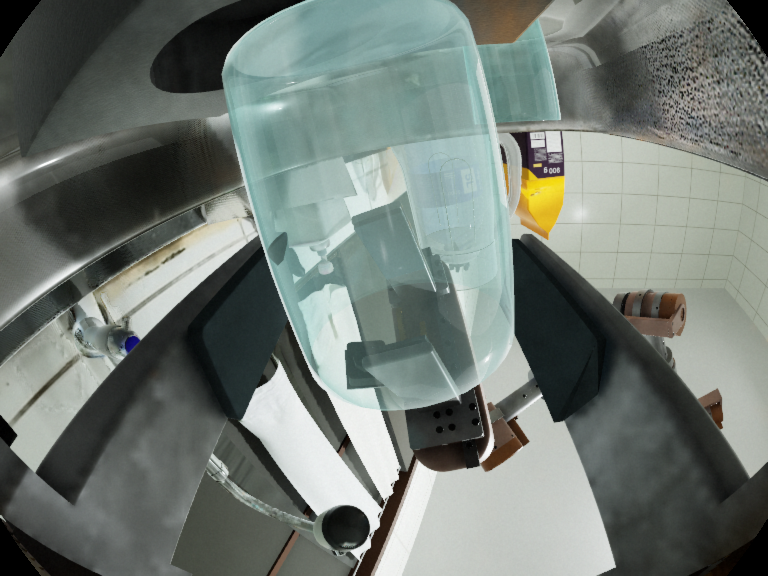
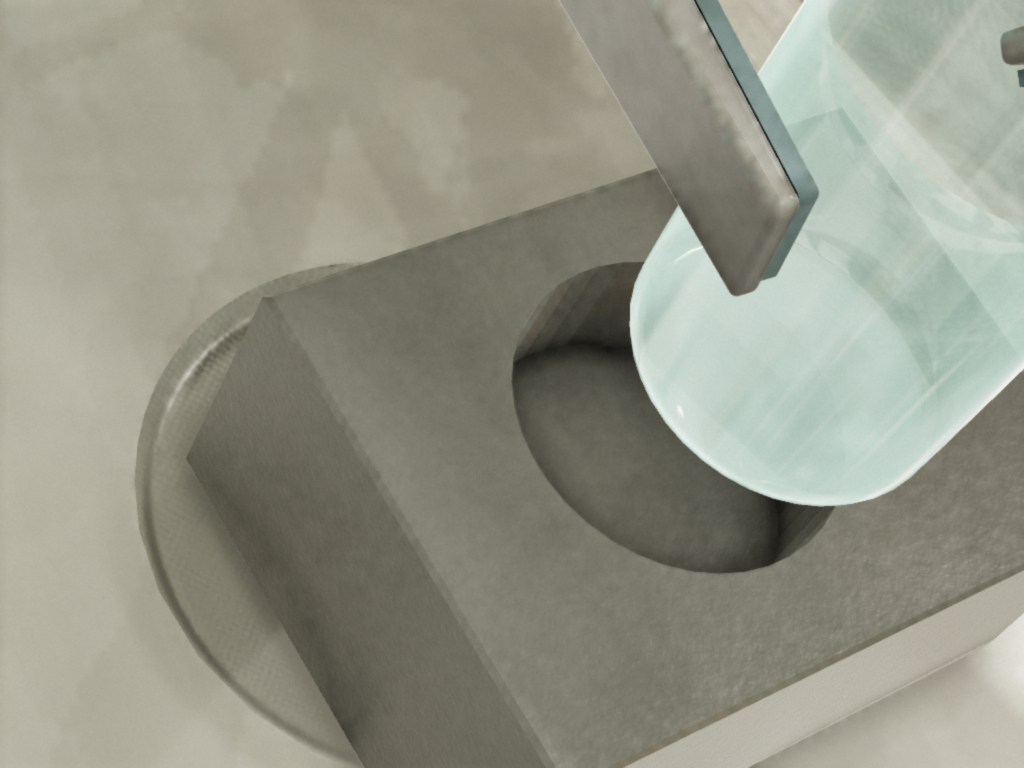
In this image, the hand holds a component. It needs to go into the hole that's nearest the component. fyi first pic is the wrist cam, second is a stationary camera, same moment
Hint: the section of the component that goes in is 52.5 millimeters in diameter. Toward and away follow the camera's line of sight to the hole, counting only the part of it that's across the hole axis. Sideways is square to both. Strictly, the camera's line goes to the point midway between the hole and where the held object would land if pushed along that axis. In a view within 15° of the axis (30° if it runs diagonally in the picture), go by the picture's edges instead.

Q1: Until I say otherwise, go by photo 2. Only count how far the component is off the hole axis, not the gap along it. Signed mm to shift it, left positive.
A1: 7.1 mm

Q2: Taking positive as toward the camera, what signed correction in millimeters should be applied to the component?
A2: +15.3 mm

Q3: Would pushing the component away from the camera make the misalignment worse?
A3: Yes
